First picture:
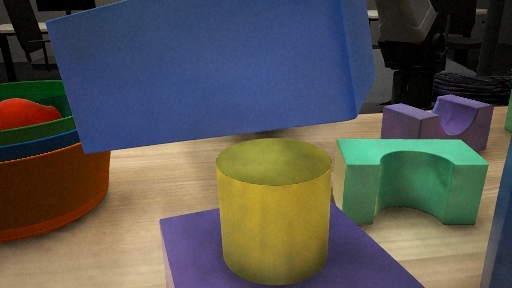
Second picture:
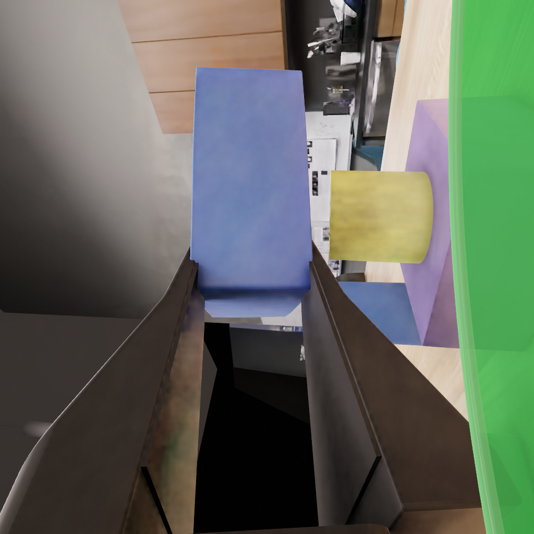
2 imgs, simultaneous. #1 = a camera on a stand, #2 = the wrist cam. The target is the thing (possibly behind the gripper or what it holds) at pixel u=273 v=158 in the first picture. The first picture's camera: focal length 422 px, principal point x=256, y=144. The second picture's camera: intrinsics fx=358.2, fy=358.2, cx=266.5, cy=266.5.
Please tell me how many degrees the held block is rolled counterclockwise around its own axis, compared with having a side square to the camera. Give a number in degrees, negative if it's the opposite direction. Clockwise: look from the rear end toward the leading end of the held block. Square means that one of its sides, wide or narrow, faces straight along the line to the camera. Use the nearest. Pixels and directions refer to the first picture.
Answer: -21
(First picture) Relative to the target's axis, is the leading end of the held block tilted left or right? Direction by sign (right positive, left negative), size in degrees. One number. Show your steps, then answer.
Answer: Leading end at x=251, y=109
30 mm back along its center line: x=233, y=16
If it were straight, that would be at x=250, y=15
The difference has a component of 17.1 px left
At about 3.23 px/mm, that's 17.1 / 3.23 = 5.3 mm
Its rear end leans asin(5.3 / 30) = 10° that way, so its leading end points right
Answer: 10
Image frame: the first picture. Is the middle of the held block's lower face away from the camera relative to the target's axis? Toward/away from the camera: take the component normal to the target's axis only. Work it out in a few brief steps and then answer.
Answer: The first picture: leading end at x=251, y=109, target at x=273, y=158
The second picture: leading end at x=293, y=215, target at x=329, y=215
Let g be the gap along the axis, d the offset away from the first picture's camera, and s the offset to the right in the first picture
s ≈ -7.0 mm
In the first picture it looks 16.0 mm out along the axis: 0.92 g + 0.39 d + 0.01 s = 16.0
In the second picture it looks -0.1 mm across the axis (down is positive): 0.77 d + 0.64 s = -0.1
Solving: g = 15.1 mm, d = 5.7 mm
Answer: yes
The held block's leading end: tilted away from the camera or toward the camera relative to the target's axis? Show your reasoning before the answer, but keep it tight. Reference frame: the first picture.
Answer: If it were straight, the held block would be seen about 74° from end-on
It's seen about 82° from end-on
Its rear end leans 82 - 74 = 8° away from the camera, so its leading end points toward the camera
Answer: toward
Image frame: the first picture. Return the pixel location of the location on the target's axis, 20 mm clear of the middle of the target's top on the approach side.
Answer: x=273, y=99
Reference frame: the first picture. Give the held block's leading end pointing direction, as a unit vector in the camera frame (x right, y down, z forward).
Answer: [0.19, 0.96, 0.22]
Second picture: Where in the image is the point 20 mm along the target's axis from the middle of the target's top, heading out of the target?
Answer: x=283, y=215
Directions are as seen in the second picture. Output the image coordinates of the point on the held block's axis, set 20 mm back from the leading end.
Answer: x=245, y=215
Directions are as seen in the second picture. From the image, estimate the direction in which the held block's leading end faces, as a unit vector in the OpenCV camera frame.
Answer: [1.00, -0.01, 0.07]
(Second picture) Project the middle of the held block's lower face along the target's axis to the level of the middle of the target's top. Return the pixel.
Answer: x=329, y=215
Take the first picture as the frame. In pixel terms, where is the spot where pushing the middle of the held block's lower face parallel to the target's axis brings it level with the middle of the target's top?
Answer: x=252, y=152
